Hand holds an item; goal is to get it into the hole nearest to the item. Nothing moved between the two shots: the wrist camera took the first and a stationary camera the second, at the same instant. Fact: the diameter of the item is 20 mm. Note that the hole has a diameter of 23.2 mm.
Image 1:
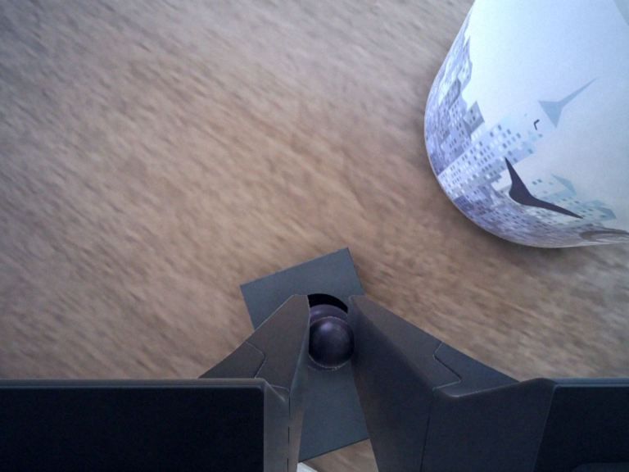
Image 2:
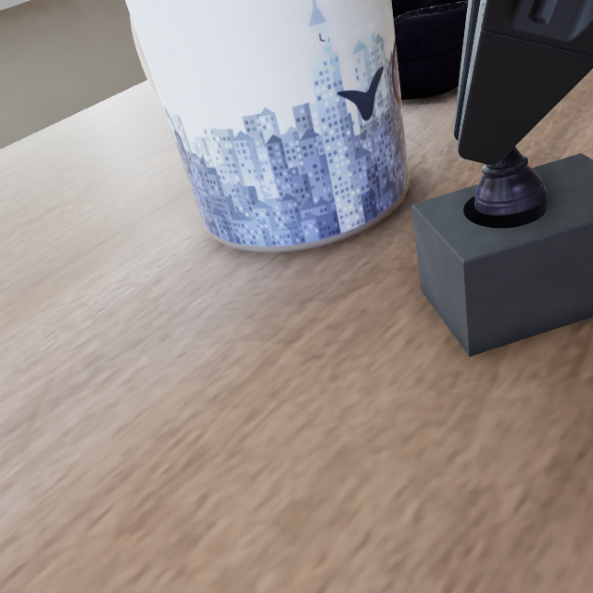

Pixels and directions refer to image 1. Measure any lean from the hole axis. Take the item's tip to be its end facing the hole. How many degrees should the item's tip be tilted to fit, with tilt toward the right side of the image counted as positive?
4°

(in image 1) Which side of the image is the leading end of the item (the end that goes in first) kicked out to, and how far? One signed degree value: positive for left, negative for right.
4°

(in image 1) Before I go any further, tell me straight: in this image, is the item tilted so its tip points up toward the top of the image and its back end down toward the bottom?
No

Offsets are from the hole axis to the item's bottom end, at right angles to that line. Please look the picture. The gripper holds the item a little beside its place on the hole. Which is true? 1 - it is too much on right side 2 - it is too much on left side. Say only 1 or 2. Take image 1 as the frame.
1

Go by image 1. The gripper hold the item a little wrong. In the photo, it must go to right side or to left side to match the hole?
Left side

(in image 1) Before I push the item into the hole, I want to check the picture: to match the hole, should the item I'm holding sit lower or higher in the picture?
higher

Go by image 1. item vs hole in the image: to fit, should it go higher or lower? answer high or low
high
